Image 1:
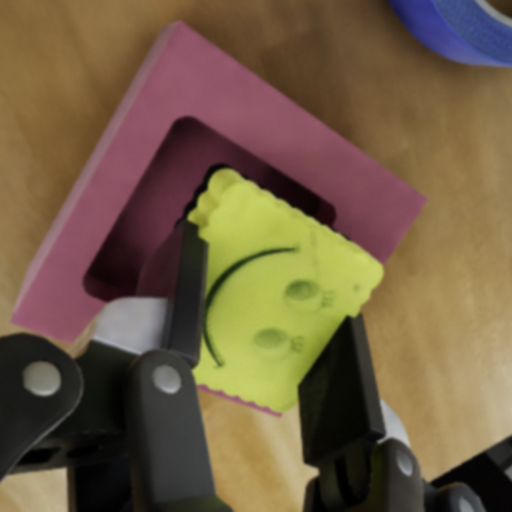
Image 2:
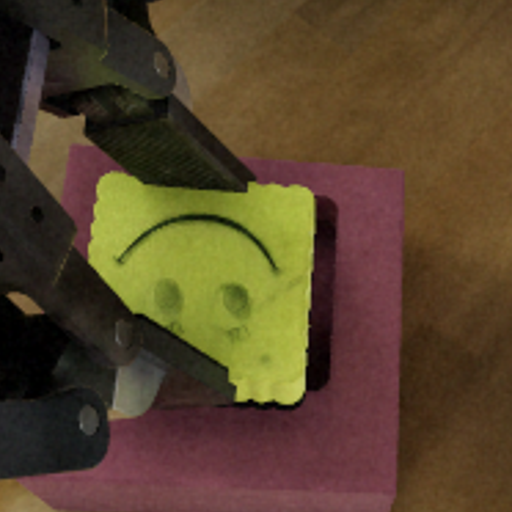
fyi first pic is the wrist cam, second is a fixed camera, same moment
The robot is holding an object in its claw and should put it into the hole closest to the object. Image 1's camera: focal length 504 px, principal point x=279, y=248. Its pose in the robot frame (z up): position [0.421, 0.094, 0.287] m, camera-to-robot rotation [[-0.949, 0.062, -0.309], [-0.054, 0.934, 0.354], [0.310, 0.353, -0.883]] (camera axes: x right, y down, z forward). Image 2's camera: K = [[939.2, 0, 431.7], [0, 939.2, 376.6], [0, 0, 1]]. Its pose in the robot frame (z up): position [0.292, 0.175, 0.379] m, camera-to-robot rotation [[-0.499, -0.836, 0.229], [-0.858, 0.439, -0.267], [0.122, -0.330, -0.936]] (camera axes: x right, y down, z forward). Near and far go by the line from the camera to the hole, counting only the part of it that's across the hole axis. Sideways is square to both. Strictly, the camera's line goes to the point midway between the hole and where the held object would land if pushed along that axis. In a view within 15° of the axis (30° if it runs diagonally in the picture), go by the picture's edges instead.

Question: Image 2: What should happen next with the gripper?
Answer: Shift the object 0.6 cm right and 0.8 cm away from the camera. Then slide it straight in.
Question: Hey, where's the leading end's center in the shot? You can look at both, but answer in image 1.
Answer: x=242, y=276
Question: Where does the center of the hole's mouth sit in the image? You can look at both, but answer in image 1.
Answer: x=216, y=247
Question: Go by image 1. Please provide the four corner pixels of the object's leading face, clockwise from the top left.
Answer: x=214, y=156, x=354, y=240, x=265, y=373, x=118, y=315
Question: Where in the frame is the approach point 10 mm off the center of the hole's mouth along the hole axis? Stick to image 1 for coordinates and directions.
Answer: x=224, y=261
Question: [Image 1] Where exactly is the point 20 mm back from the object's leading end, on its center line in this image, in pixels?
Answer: x=262, y=308
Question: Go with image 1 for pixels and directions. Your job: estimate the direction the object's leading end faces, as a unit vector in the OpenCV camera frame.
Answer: [-0.32, -0.36, 0.88]
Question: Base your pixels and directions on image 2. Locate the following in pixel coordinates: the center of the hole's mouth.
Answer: x=225, y=284
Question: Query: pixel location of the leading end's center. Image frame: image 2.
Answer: x=208, y=311
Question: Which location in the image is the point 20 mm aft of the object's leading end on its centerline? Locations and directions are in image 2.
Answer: x=198, y=277
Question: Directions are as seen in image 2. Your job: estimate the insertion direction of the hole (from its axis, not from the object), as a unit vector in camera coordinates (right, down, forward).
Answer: [-0.12, 0.33, 0.94]
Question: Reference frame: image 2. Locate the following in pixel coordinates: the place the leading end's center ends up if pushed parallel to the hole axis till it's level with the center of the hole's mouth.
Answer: x=209, y=318
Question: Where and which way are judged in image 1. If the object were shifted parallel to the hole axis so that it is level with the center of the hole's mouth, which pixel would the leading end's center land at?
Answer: x=239, y=270
